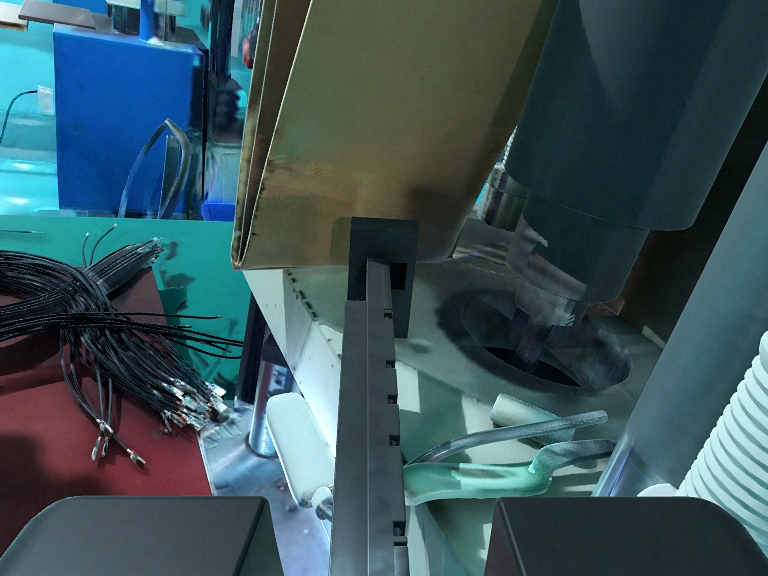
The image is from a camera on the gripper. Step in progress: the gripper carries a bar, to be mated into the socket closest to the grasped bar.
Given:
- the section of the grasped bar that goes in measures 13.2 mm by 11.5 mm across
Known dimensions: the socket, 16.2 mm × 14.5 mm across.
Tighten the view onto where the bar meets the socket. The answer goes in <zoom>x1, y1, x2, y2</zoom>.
<zoom>310, 220, 430, 340</zoom>
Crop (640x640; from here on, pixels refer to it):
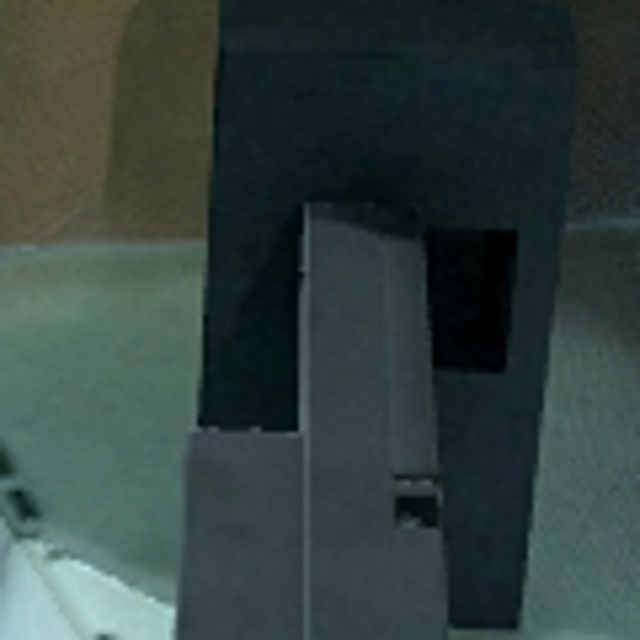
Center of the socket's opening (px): (441, 299)
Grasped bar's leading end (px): (359, 261)
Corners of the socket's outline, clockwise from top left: (376, 222), (519, 231), (505, 373), (365, 365)
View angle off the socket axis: 26°
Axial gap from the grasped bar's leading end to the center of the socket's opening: 4.7 mm
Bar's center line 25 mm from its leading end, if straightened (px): (362, 377)
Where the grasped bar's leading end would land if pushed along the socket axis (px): (359, 240)

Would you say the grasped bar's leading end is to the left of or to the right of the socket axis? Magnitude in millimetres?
Left, 8.1 mm

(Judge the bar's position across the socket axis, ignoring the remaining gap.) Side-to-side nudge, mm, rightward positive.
8.1 mm

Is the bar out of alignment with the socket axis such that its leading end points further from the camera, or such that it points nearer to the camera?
Nearer

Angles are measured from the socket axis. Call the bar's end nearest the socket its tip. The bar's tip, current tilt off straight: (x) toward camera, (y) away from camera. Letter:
x

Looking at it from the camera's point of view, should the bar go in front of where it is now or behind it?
behind
